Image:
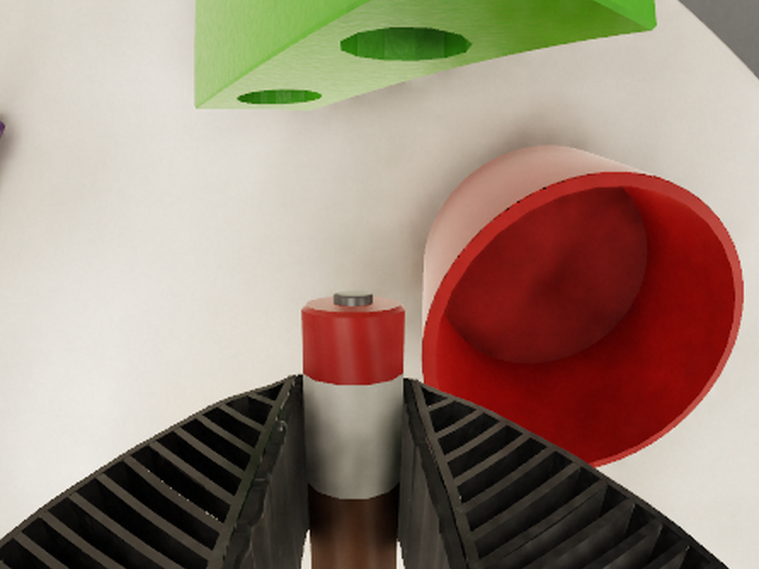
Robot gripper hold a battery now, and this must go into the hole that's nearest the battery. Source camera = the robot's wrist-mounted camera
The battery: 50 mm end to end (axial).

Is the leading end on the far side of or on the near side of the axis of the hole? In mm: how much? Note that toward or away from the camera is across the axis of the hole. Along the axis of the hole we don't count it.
3.4 mm to the far side

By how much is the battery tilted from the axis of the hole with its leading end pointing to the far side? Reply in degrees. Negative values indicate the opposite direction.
1

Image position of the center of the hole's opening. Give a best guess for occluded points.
[405, 45]

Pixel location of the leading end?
[353, 292]

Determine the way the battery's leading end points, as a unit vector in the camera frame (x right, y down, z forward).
[0.00, -0.96, -0.27]

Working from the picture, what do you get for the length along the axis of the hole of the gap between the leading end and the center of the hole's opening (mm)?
32.9

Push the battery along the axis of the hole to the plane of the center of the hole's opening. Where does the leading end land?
[349, 52]
